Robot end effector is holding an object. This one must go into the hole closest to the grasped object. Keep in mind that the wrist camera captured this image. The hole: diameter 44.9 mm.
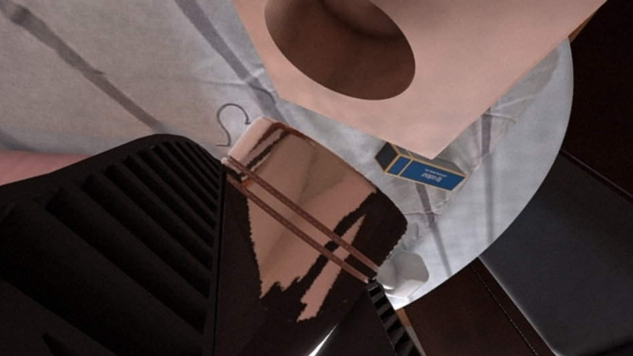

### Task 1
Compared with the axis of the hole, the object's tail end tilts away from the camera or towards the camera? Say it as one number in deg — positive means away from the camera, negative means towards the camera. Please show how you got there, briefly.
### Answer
If it were straight, the object would be seen about 80° from end-on
It's seen about 80° from end-on
Its tail end leans 80 - 80 = 0°
So: 0
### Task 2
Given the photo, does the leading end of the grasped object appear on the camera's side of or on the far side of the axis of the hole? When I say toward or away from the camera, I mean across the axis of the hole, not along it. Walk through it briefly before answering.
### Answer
Leading end at (328, 173), hole at (335, 53)
Gap along the axis ≈ 32.9 mm
Pushed straight in, it lands at (390, 54)
Its miss has a component of 24.5 px towards the camera
Scale that way ≈ 2.3 px/mm
Offset = 24.5 / 2.3 = 10.7 mm
So: camera's side
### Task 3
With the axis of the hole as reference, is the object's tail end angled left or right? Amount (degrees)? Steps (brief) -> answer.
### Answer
Leading end at (328, 173)
30 mm back along its center line: (253, 274)
If it were straight, that would be at (270, 286)
The difference has a component of 20.5 px left
At about 4.23 px/mm, that's 20.5 / 4.23 = 4.8 mm
Its tail end leans asin(4.8 / 30) = 9° that way, so its leading end points right
So: left, 9 degrees
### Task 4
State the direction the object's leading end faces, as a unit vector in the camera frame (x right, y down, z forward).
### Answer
[0.60, -0.80, 0.03]
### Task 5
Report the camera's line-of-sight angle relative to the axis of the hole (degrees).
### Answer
60 degrees
